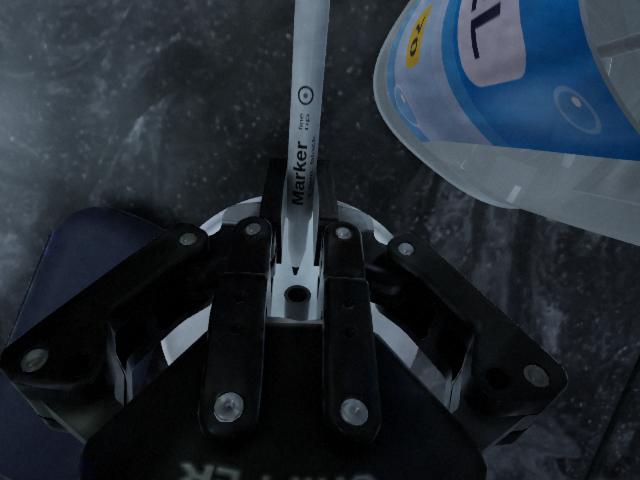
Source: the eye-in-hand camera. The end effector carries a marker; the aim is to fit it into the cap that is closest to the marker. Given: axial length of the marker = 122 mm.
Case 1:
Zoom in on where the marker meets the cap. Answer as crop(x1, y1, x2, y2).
crop(260, 230, 360, 330)
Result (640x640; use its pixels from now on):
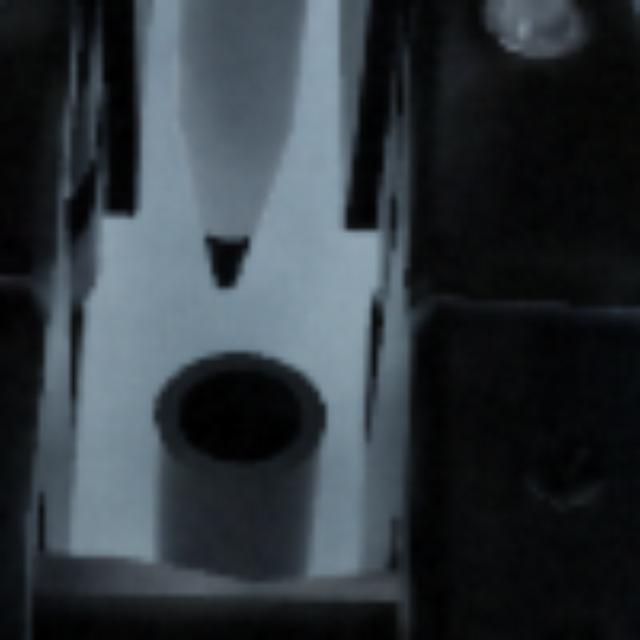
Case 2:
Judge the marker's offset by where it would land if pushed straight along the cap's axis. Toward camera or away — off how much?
1.6 mm away from the camera.
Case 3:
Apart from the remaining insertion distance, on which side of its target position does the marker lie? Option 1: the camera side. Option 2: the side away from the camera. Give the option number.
2
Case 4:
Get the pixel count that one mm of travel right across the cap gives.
13.4
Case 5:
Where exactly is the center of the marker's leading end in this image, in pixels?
(224, 286)
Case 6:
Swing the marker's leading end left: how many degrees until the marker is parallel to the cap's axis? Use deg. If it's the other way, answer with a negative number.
-0.8
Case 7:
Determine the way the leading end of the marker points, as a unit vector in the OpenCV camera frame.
[-0.08, 0.75, 0.65]
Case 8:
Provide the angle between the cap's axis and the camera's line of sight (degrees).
41.8
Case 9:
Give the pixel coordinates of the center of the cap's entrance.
(240, 415)
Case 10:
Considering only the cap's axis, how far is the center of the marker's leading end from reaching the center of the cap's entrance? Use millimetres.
12.0 mm
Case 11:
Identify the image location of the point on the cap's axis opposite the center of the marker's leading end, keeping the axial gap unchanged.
(246, 303)
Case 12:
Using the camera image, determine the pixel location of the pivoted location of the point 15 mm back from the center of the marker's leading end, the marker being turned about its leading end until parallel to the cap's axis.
(231, 133)
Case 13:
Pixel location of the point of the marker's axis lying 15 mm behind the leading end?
(234, 133)
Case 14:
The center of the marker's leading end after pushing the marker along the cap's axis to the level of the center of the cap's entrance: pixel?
(220, 399)
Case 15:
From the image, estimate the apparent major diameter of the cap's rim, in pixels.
125
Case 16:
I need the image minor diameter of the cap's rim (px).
94
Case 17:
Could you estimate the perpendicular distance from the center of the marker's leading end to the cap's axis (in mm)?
2.2
